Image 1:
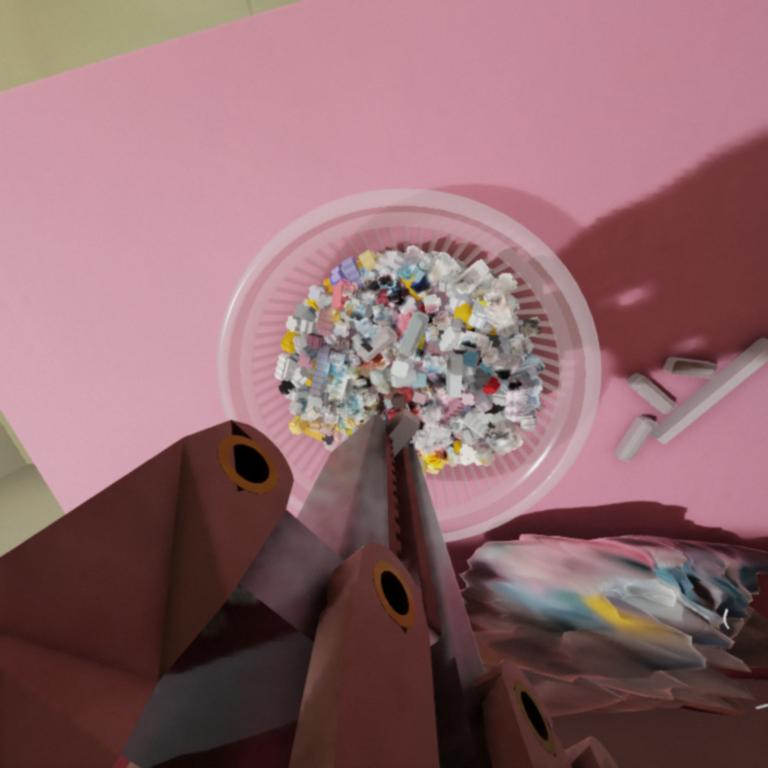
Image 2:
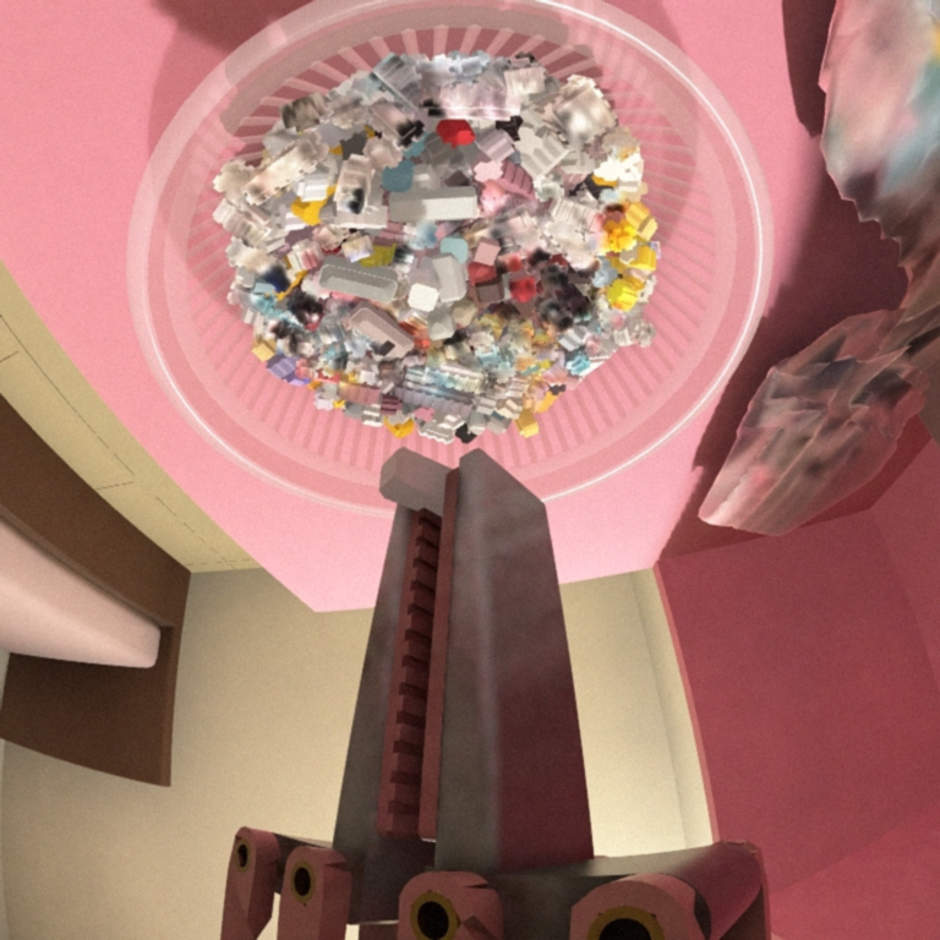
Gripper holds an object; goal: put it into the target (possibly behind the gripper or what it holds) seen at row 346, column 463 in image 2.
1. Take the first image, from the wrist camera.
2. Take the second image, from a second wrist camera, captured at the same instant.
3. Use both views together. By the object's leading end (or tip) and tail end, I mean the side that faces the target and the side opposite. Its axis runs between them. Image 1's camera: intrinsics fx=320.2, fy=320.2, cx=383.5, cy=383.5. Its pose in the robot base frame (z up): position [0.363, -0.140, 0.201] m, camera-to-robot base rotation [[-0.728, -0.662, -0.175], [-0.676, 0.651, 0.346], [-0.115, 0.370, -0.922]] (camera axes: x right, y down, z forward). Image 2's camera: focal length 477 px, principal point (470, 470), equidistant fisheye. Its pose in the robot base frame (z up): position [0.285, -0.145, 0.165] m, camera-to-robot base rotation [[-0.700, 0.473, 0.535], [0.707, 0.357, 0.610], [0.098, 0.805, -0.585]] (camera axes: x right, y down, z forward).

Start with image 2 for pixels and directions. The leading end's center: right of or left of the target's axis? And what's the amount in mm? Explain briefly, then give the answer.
Leading end at (437, 475), target at (463, 346)
Gap along the axis ≈ 37.4 mm
Pushed straight in, it lands at (428, 343)
Its miss has a component of 34.0 px left
Scale that way ≈ 4.35 px/mm
Offset = 34.0 / 4.35 = 7.8 mm
Final answer: 7.8 mm left
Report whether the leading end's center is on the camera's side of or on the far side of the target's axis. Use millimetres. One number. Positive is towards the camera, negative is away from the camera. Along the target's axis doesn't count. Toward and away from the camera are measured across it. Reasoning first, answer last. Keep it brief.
Image 2: leading end at (437, 475), target at (463, 346)
Image 1: leading end at (390, 434), target at (395, 405)
Let g be the gap along the axis, d the offset away from image 2's camera, and s the offset to the right in image 2
s ≈ -7.8 mm
In image 2 it looks 21.8 mm out along the axis: 0.63 g + 0.77 d + 0.04 s = 21.8
In image 1 it looks 0.1 mm across the axis (right is positive): -0.97 d + 0.23 s = 0.1
Solving: g = 37.5 mm, d = -2.0 mm
Final answer: 2.0
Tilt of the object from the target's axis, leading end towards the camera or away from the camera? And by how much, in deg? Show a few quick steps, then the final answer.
If it were straight, the object would be seen about 55° from end-on
It's seen about 52° from end-on
Its tail end leans 55 - 52 = 3° towards the camera, so its leading end points away from the camera
Final answer: 3 degrees away
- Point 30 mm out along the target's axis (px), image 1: (388, 443)
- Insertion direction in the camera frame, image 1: [0.12, -0.37, 0.92]
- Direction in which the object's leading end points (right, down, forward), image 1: [0.07, -0.31, 0.95]
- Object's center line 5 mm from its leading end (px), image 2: (437, 498)
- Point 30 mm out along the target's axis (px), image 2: (477, 446)
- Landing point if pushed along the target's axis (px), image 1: (399, 388)
